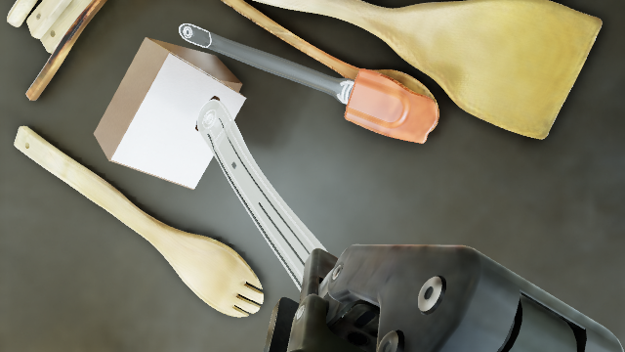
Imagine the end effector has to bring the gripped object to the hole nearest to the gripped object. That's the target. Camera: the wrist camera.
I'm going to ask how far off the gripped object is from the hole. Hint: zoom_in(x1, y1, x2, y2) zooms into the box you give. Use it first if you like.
zoom_in(150, 70, 280, 200)
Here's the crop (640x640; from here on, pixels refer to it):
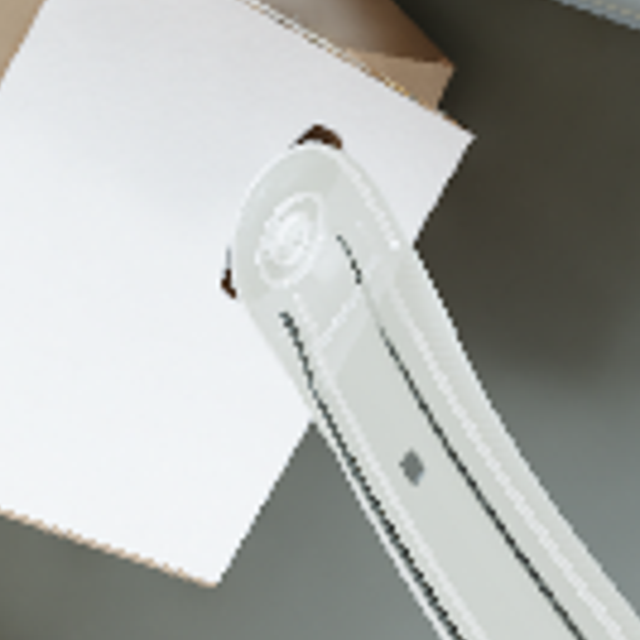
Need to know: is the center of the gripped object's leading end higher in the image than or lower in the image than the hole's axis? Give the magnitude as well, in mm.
Higher, 6 mm
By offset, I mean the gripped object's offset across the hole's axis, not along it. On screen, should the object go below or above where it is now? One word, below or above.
below
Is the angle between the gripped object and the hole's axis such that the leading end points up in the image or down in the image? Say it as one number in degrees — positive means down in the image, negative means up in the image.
-10
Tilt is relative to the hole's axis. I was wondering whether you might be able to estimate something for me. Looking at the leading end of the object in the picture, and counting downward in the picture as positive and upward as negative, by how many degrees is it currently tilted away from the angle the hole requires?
-10°
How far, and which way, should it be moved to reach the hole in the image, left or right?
3 mm right
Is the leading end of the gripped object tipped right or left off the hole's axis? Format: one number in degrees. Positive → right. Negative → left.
5
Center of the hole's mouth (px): [281, 214]
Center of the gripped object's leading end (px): [266, 183]
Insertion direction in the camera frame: [-0.57, -0.42, 0.71]
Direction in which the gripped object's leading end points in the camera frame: [-0.48, -0.59, 0.65]
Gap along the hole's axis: 4 mm
